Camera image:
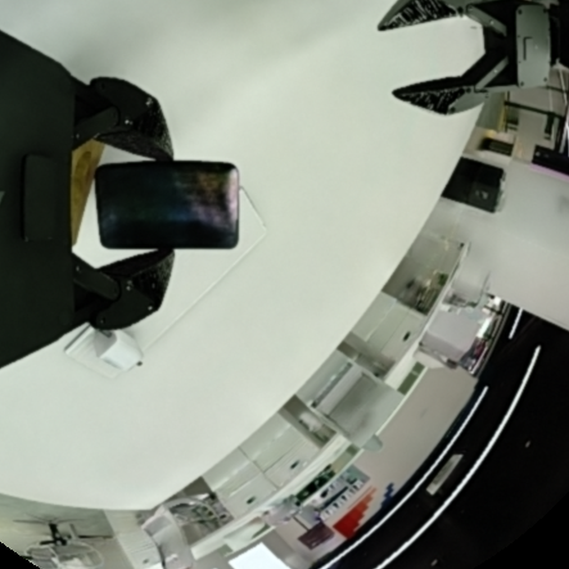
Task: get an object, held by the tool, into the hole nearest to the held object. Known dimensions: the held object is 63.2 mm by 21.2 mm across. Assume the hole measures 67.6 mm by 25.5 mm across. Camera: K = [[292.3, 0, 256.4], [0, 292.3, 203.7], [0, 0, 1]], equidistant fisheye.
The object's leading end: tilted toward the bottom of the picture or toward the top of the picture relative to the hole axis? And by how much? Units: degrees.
Down, 19°
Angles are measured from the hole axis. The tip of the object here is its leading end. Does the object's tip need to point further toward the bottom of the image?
No
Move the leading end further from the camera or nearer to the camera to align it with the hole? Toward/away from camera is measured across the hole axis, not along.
Nearer
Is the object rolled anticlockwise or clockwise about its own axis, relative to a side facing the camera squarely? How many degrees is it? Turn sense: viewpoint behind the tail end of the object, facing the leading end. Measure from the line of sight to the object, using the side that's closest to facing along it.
Anticlockwise, 10°
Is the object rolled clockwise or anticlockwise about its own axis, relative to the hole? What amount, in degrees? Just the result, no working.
Anticlockwise, 2°
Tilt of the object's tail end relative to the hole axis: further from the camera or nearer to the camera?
Nearer
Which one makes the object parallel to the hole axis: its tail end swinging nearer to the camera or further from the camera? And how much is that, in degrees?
Further, 12°
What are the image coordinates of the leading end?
(97, 205)
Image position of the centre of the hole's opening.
(73, 198)
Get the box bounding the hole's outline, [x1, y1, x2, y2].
[57, 151, 91, 243]
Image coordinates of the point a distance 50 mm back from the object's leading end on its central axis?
(162, 205)
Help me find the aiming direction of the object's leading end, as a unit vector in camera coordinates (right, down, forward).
[-0.99, 0.00, -0.13]
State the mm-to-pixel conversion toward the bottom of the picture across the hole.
1.5
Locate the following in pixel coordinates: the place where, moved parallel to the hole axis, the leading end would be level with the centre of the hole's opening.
(79, 198)
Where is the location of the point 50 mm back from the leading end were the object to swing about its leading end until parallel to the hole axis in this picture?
(159, 229)
